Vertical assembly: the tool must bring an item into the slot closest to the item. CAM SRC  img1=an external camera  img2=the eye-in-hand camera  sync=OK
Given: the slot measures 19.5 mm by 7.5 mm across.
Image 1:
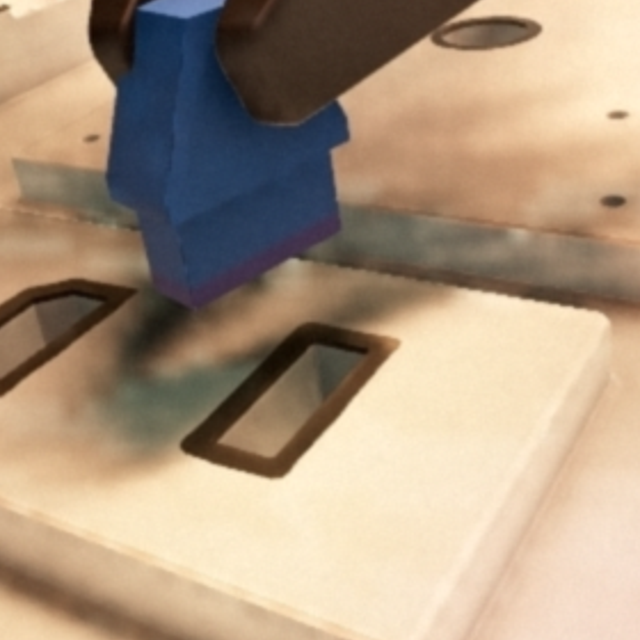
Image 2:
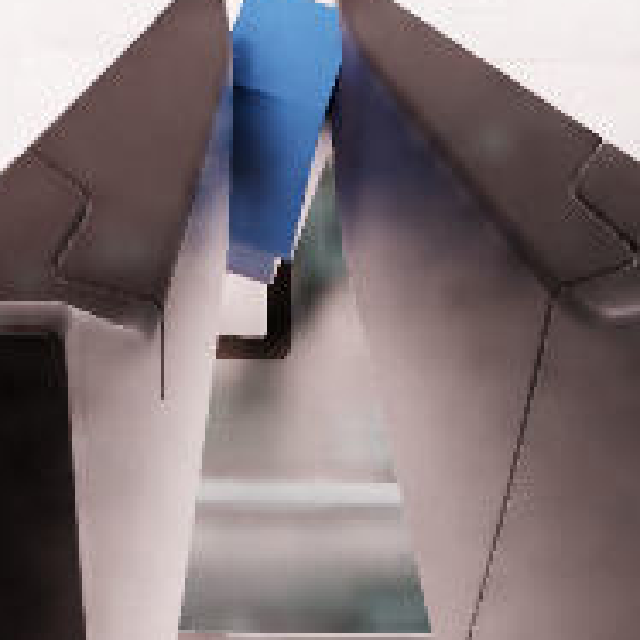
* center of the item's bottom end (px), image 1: (250, 258)
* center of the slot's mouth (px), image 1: (294, 392)
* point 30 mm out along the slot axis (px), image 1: (249, 113)
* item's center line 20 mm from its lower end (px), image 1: (213, 60)
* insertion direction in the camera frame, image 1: [0.13, 0.89, 0.43]
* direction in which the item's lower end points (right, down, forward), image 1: [0.14, 0.89, 0.44]
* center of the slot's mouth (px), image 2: (232, 249)
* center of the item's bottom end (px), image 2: (267, 192)
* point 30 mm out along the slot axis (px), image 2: (242, 109)
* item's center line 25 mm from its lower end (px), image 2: (285, 49)
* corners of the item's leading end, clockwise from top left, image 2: (263, 105), (327, 124), (271, 285), (202, 264)
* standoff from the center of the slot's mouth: 15 mm
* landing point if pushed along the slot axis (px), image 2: (260, 253)
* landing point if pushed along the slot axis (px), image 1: (272, 384)
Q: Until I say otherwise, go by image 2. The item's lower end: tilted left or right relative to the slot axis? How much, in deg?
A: 0 degrees
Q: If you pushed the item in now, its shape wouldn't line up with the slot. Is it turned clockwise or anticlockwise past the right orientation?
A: It's turned clockwise past it.
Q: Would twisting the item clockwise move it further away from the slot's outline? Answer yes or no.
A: Yes
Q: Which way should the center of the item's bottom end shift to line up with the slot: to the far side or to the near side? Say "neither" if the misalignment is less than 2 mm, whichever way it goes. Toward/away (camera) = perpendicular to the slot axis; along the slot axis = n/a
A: neither
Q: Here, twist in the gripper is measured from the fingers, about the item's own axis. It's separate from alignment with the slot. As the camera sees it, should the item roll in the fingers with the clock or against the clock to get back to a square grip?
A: against the clock
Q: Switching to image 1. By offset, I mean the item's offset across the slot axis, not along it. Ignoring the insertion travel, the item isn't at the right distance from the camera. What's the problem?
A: It's too far from the camera.
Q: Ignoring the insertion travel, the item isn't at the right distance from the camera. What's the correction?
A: Bring it closer to the camera.
